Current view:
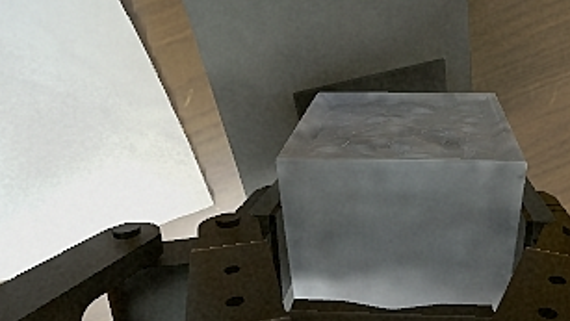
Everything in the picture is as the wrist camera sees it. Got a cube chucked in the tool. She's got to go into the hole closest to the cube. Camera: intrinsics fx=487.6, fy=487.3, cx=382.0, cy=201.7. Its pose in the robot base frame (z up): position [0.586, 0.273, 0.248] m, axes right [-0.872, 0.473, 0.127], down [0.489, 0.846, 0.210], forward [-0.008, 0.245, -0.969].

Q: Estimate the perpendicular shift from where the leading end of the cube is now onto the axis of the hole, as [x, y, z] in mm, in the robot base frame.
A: [0.2, 0.5, -0.2]

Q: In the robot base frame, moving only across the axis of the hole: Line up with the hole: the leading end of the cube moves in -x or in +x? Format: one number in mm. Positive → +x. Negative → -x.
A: 0.2

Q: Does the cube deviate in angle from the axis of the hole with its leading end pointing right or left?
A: right

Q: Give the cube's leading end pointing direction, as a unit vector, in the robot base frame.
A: [-0.30, -0.17, -0.94]

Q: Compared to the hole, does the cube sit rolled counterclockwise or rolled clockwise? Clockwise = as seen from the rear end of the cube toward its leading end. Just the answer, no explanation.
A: clockwise

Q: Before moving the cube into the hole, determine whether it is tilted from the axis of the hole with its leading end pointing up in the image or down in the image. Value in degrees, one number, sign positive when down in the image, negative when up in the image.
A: -2

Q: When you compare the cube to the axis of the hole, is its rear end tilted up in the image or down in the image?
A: down

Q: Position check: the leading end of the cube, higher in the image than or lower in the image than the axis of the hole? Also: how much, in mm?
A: higher, 0.6 mm

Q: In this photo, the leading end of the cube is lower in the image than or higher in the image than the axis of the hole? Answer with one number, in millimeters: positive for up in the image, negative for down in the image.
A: 0.6
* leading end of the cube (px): (404, 168)
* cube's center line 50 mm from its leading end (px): (399, 257)
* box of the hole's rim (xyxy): [292, 57, 454, 225]
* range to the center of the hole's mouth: 18.3 cm
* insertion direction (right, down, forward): [-0.31, -0.44, 0.84]
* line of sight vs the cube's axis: 25°
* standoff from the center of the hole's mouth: 24.7 mm
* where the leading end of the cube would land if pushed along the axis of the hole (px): (381, 143)
